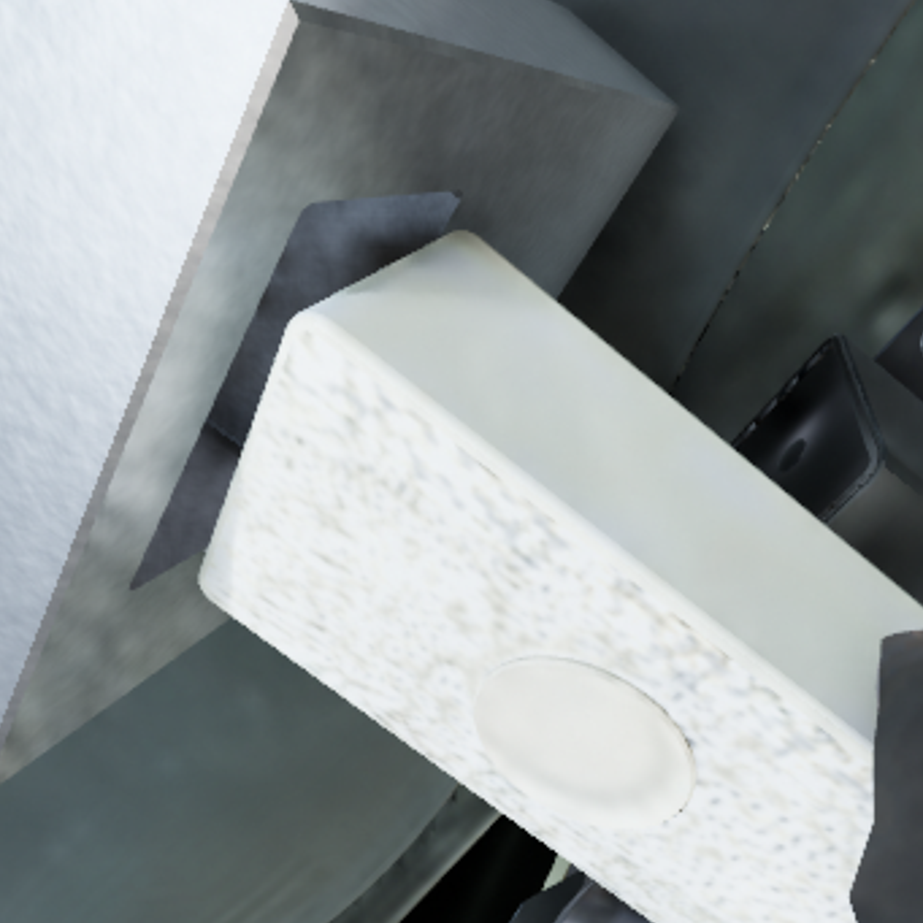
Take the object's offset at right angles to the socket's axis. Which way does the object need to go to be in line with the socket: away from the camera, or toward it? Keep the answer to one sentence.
It needs to go away from the camera.
